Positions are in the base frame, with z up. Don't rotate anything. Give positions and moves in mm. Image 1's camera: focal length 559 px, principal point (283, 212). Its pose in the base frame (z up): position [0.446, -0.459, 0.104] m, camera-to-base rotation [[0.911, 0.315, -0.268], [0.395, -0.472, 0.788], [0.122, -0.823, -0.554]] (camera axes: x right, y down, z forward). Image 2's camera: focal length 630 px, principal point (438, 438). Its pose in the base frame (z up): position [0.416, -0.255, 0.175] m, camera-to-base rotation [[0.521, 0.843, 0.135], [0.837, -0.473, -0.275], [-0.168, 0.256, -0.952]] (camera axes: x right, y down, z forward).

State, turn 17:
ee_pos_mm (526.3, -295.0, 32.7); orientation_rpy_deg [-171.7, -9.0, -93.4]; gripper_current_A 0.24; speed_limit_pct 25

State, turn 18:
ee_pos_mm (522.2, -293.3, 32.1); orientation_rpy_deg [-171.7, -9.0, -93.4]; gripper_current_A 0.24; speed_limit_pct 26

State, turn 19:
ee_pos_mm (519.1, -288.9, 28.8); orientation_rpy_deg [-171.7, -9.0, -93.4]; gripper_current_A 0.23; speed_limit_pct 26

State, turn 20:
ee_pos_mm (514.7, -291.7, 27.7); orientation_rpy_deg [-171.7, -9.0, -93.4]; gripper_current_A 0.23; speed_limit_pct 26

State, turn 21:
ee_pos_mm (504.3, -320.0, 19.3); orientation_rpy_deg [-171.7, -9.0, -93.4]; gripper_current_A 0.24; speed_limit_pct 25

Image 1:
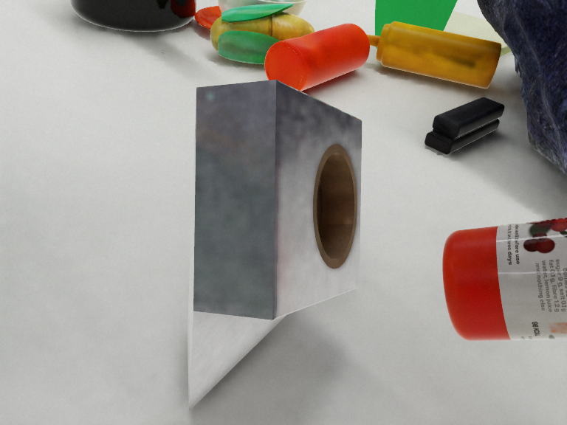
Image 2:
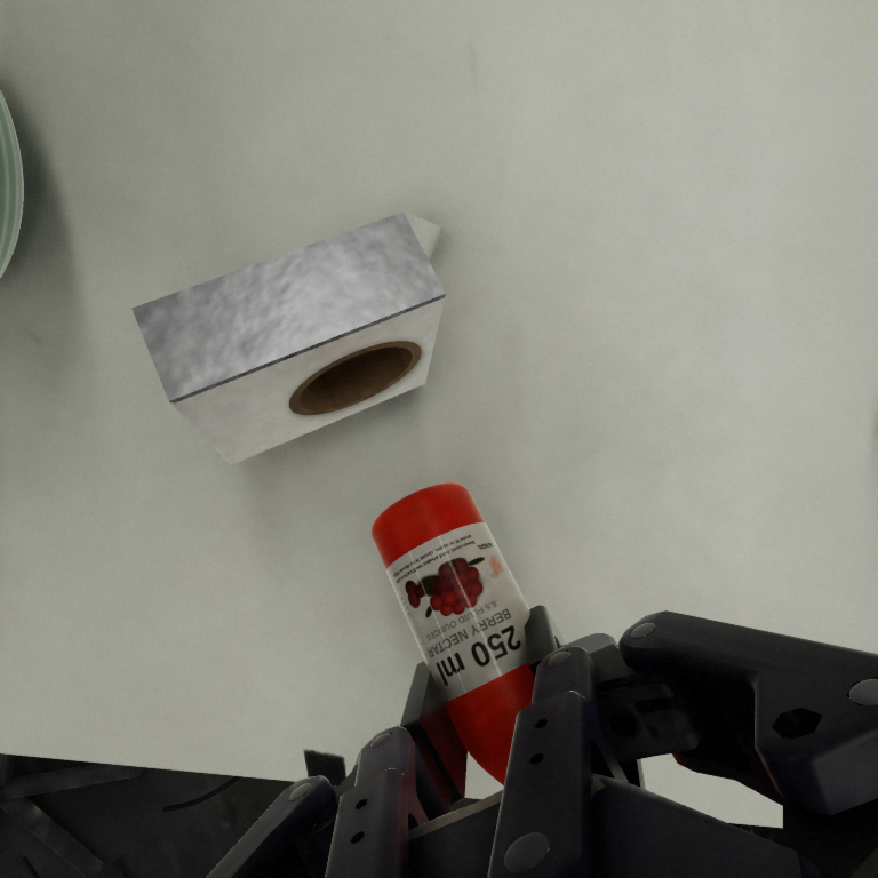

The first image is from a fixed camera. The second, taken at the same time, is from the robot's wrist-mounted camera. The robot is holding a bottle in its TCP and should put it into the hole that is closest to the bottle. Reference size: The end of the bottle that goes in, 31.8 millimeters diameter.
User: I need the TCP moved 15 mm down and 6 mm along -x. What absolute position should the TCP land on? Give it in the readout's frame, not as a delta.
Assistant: (498.3, -320.0, 4.3)
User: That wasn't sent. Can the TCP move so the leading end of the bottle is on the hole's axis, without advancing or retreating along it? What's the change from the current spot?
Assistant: (-7.3, 8.0, 20.3)
